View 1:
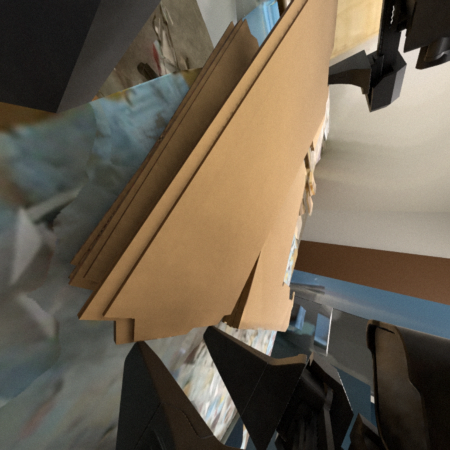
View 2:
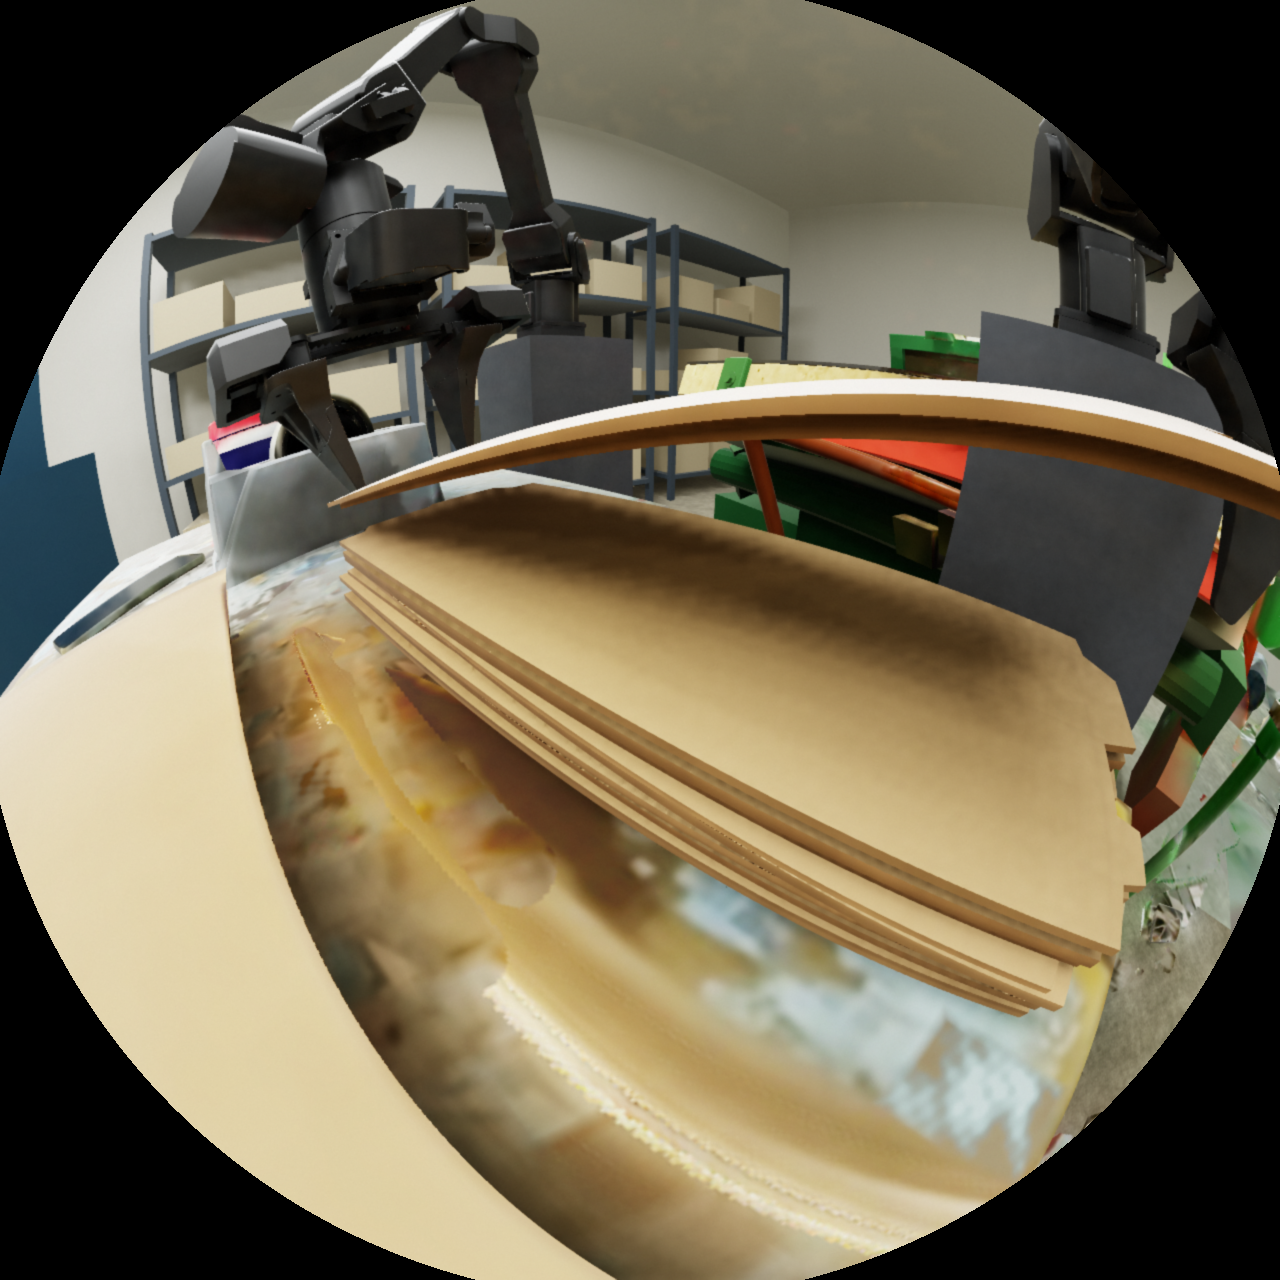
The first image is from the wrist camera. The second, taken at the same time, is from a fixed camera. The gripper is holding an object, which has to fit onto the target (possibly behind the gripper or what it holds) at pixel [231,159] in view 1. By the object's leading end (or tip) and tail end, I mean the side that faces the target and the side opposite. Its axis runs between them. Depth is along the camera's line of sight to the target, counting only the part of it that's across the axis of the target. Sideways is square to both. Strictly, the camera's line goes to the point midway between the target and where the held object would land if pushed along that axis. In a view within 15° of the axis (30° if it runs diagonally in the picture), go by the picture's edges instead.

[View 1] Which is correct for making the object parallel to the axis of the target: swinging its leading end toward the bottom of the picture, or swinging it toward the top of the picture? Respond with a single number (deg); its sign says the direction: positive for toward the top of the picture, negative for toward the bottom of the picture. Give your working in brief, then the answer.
Leading end at (269, 153)
10 mm back along its center line: (280, 153)
If it were straight, that would be at (281, 150)
The difference has a component of 2.6 px toward the bottom of the picture
At about 1.33 px/mm, that's 2.6 / 1.33 = 2.0 mm
Its tail end leans asin(2.0 / 10) = 12° that way, so its leading end points toward the top of the picture
Answer: -12

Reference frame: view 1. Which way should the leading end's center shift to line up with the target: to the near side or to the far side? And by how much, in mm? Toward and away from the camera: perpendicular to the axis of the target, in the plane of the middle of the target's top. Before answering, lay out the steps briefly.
View 1: leading end at (269, 153), target at (231, 159)
View 2: leading end at (648, 420), target at (656, 565)
Let g be the gap along the axis, d the offset away from view 1's camera, and s the offset downward in view 1
s ≈ 1.2 mm
In view 1 it looks 32.0 mm out along the axis: 0.83 g + 0.56 d = 32.0
In view 2 it looks 44.4 mm out along the axis: 0.93 g - 0.37 d - 0.09 s = 44.4
Solving: g = 44.4 mm, d = -8.7 mm
Answer: Far side, 8.7 mm

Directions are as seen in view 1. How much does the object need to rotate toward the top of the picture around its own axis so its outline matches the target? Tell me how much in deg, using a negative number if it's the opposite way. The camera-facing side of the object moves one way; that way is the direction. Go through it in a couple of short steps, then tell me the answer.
Across its leading end, its midline runs from (246, 66) to (280, 194)
Matched to the target, that would run from (246, 66) to (280, 194)
So it's rolled about 0°
Answer: 0

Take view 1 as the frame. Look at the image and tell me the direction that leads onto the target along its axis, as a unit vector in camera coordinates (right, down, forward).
[-0.79, -0.08, 0.61]

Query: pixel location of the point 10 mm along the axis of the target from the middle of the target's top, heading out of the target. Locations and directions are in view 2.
(656, 535)

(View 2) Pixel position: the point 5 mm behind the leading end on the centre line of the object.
(644, 404)

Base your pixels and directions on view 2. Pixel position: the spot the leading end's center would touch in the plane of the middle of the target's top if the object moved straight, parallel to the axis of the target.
(646, 556)

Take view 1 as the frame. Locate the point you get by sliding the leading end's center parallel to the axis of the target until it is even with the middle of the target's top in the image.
(227, 161)

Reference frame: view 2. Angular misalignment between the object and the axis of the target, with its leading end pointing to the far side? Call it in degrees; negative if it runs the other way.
-1
